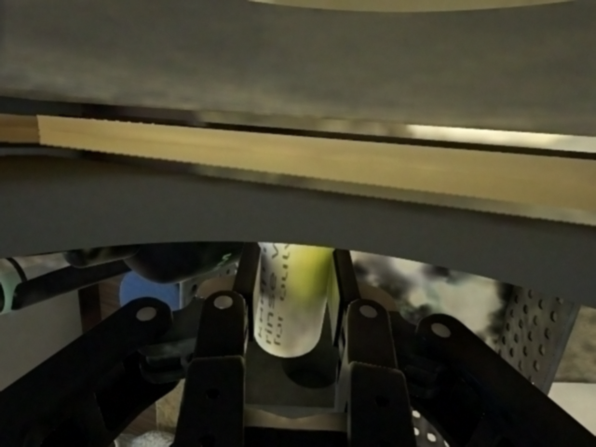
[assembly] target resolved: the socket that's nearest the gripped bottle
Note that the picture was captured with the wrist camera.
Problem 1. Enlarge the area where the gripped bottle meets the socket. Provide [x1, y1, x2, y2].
[170, 197, 420, 447]
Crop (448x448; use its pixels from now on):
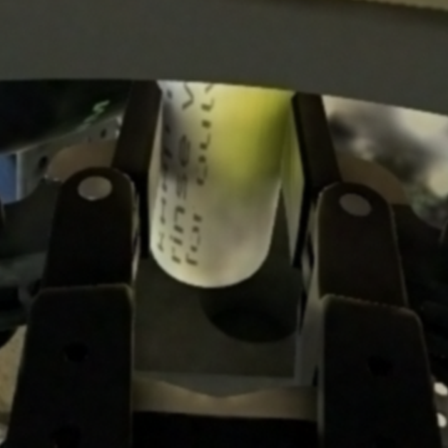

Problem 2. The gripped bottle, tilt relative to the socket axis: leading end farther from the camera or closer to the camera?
Closer

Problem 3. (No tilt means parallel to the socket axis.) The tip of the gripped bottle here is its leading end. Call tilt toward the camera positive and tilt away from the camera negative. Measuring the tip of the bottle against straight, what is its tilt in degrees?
+4.4°

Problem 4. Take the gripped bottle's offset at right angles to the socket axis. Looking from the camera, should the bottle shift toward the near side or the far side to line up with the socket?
Far side
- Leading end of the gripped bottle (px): (208, 246)
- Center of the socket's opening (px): (254, 291)
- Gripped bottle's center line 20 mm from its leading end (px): (213, 188)
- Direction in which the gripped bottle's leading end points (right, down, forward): [-0.08, 0.87, 0.48]
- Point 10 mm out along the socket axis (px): (258, 269)
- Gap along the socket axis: 22 mm
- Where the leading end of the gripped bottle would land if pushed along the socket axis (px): (204, 295)
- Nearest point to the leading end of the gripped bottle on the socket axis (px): (262, 242)
